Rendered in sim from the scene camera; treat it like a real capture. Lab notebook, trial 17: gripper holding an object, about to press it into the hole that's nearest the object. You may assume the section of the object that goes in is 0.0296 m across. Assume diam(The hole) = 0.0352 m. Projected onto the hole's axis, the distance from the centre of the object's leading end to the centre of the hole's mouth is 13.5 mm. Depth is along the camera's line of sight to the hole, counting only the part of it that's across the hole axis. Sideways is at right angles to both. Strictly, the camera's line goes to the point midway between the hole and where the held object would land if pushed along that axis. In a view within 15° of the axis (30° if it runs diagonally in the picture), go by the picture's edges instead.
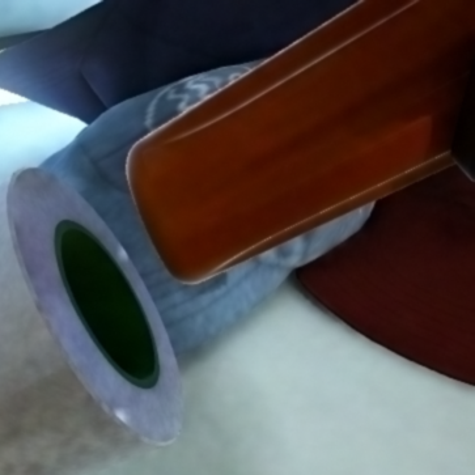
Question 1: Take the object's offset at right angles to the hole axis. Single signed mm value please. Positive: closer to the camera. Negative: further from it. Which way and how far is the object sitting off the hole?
-5.2
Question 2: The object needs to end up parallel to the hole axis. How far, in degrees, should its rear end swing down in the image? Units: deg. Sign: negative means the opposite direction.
-4.5
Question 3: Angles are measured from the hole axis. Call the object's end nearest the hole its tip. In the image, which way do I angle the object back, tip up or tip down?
Tip down
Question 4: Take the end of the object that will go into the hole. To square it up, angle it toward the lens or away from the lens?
Away from the lens
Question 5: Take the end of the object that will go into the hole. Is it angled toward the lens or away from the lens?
Toward the lens
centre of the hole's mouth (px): [112, 304]
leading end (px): [151, 224]
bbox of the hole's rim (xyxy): [61, 228, 154, 379]
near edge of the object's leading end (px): [141, 227]
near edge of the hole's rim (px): [87, 324]
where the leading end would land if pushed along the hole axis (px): [96, 260]
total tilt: 6.1°
